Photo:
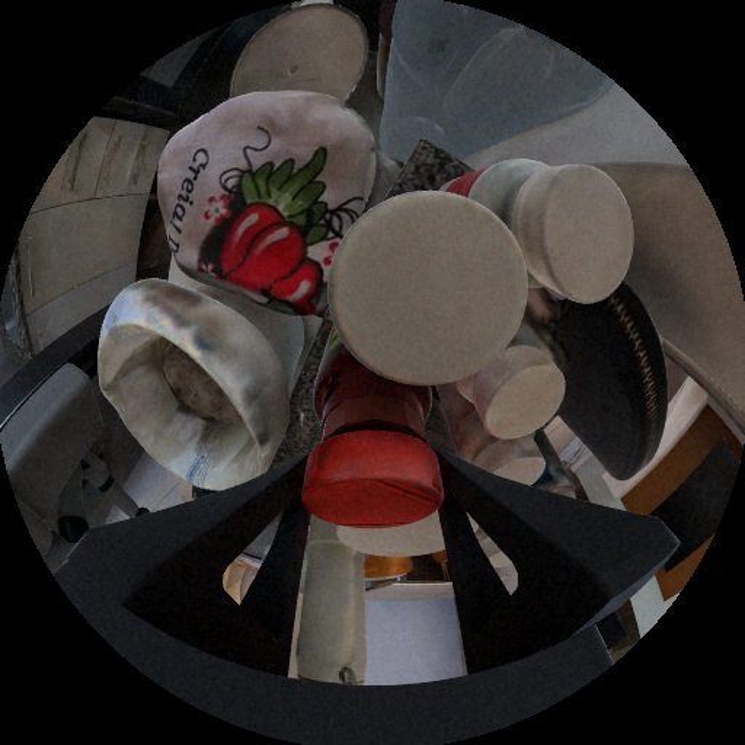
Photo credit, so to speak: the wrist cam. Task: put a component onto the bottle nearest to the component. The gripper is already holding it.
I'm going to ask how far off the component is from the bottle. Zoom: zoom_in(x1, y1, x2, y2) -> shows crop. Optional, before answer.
zoom_in(230, 340, 440, 550)
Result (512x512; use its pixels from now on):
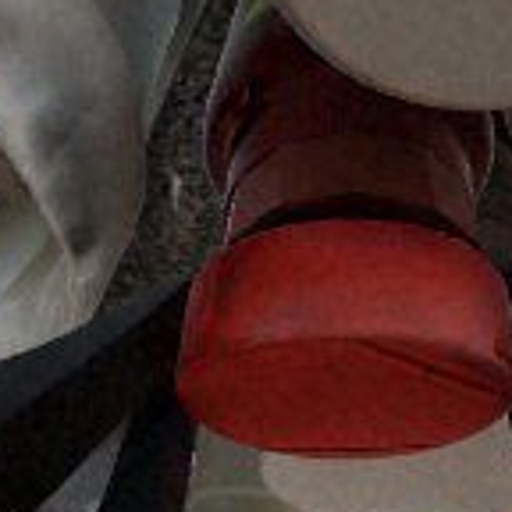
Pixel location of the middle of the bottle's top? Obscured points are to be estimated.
[352, 289]
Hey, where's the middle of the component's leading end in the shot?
[348, 313]
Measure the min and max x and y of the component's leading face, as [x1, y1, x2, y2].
[191, 214, 506, 377]
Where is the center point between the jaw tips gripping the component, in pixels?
[348, 311]
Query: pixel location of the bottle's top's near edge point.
[351, 193]
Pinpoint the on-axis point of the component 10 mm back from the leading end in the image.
[349, 373]
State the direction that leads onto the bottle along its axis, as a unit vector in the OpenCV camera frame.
[-0.01, -0.55, 0.84]
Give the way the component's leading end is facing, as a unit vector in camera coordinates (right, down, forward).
[-0.01, -0.63, 0.78]
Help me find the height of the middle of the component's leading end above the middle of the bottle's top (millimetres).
5
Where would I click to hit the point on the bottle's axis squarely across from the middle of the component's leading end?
[352, 313]
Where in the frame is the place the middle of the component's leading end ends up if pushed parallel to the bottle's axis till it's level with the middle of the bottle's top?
[348, 289]
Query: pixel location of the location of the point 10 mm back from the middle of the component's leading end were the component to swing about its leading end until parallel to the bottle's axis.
[349, 370]
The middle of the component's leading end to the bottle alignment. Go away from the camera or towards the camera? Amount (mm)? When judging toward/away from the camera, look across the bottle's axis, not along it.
0 mm
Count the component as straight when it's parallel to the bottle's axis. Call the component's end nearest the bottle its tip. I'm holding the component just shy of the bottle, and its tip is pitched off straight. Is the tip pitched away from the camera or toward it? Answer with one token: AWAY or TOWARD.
TOWARD
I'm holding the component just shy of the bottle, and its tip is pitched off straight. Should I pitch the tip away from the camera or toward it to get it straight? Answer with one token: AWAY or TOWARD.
AWAY
